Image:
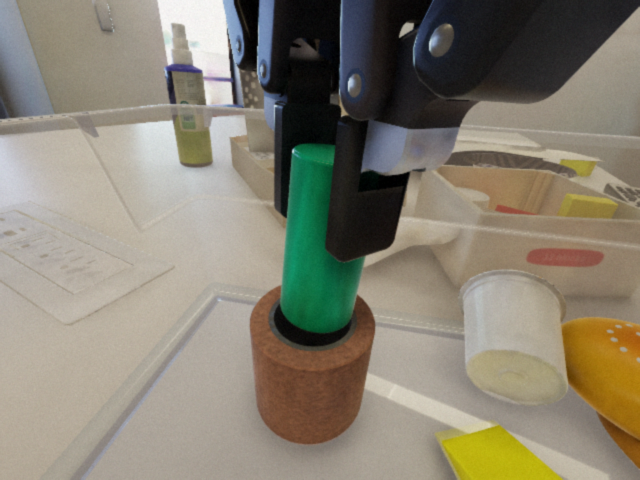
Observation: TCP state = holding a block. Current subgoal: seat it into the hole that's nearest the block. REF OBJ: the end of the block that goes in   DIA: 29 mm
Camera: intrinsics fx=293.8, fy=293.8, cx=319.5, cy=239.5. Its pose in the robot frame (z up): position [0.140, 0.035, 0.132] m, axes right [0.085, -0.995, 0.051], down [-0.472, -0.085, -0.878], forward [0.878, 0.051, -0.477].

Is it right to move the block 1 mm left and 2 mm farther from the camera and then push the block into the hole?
No. That move goes the wrong way. Tilt the block's top 5 deg left, pivoting on its leading end. Shift the block 1 mm left and 2 mm closer to the camera. Then guide it straight in.
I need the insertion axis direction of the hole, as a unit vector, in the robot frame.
[0.00, 0.00, -1.00]
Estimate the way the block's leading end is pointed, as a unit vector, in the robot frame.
[-0.03, 0.09, -1.00]
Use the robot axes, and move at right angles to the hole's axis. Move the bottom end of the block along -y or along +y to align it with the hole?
+y
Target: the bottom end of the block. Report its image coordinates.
[316, 307]
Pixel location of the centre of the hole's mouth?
[313, 315]
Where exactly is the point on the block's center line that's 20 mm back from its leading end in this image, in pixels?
[323, 264]
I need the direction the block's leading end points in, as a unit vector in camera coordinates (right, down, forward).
[-0.14, 0.88, 0.46]
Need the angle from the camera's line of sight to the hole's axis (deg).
47 deg
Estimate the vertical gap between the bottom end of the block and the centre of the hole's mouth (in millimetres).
3 mm
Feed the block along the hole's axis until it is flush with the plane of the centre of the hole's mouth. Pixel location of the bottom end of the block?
[315, 312]
